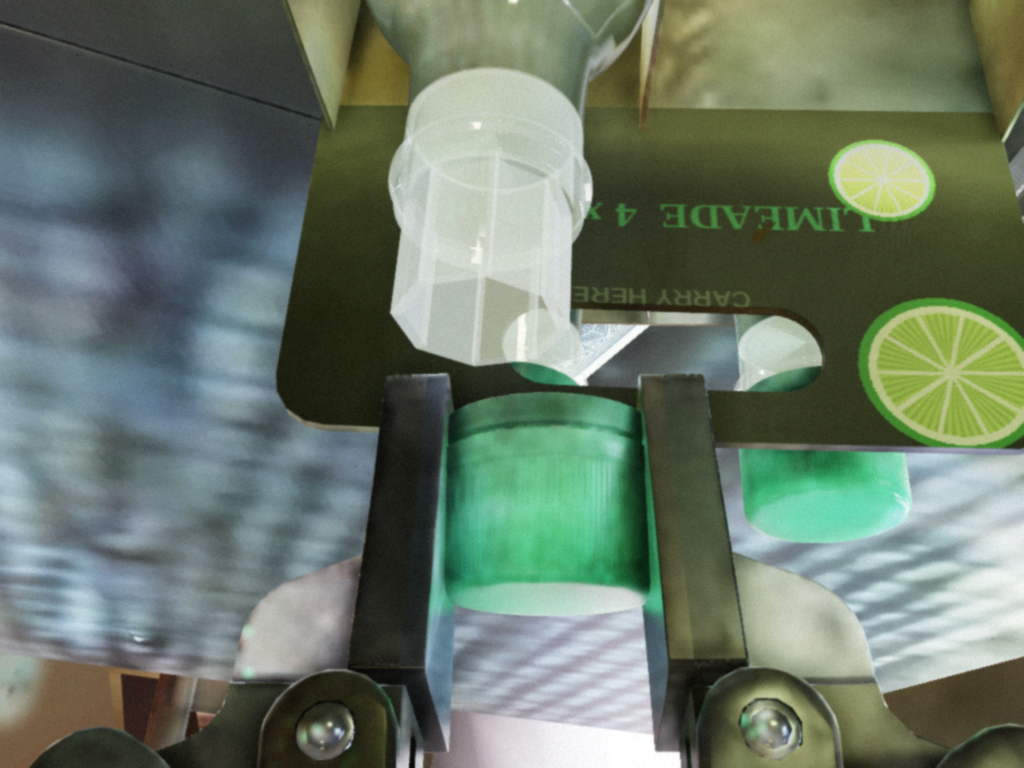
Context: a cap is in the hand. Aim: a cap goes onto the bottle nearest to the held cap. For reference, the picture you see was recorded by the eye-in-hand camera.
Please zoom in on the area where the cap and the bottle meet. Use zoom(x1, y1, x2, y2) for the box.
zoom(270, 200, 750, 680)
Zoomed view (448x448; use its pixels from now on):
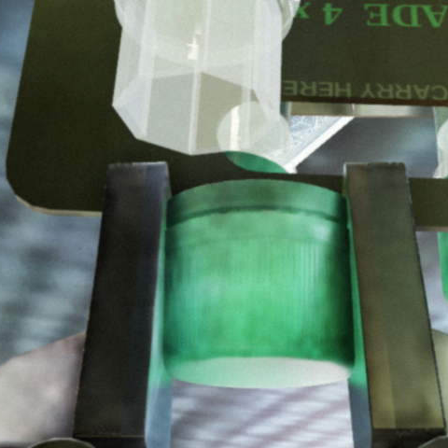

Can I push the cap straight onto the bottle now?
Not yet. Tilt the cap's tail end 2° left and 7° toward the camera, pivoting on its leading end. Shift the cap 8.5 mm left and 9.8 mm toward the camera. Then slide it straight on.

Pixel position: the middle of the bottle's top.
[197, 113]

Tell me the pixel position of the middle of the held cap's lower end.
[258, 214]

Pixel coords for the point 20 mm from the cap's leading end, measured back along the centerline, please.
[258, 368]

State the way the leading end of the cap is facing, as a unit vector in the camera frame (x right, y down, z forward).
[0.01, -0.93, 0.37]

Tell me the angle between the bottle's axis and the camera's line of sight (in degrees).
57°

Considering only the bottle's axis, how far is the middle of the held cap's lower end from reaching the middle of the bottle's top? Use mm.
8.7 mm

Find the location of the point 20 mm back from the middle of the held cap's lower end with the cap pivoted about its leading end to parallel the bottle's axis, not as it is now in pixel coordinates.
[253, 363]

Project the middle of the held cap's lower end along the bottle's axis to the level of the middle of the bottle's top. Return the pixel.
[260, 156]

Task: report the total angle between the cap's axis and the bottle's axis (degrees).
8°

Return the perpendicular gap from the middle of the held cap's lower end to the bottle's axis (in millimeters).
13.0 mm
